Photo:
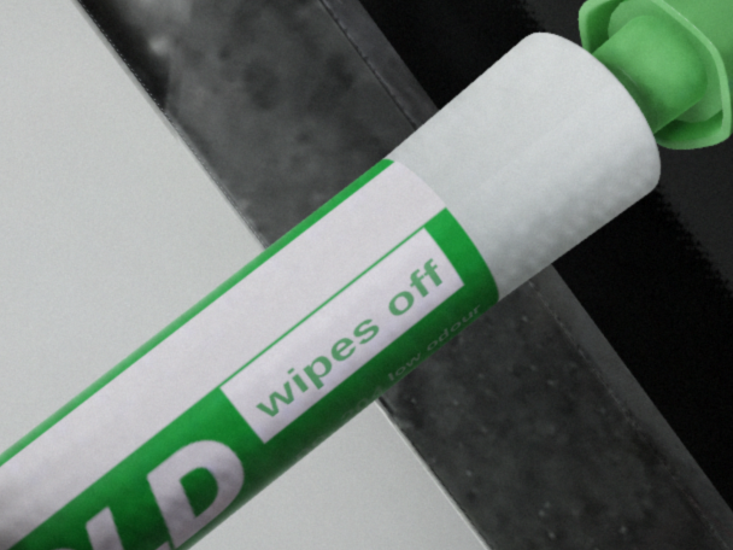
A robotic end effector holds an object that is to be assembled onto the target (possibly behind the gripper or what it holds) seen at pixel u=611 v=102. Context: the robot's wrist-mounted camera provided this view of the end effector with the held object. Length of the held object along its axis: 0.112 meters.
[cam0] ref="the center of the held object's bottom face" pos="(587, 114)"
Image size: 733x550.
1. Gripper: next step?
Tilt the object's tail end 5 deg toward the camera, pivoting on its leading end. Then guide it straight on.

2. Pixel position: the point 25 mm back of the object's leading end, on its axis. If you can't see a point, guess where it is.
(385, 272)

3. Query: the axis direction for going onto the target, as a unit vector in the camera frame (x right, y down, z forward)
[0.78, -0.60, 0.18]

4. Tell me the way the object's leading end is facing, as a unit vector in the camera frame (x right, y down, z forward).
[0.79, -0.61, 0.09]

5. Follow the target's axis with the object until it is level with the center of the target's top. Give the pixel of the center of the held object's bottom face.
(605, 100)

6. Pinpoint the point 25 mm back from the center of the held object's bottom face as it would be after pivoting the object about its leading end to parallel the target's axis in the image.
(389, 270)

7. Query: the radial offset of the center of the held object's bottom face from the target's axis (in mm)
0.8 mm
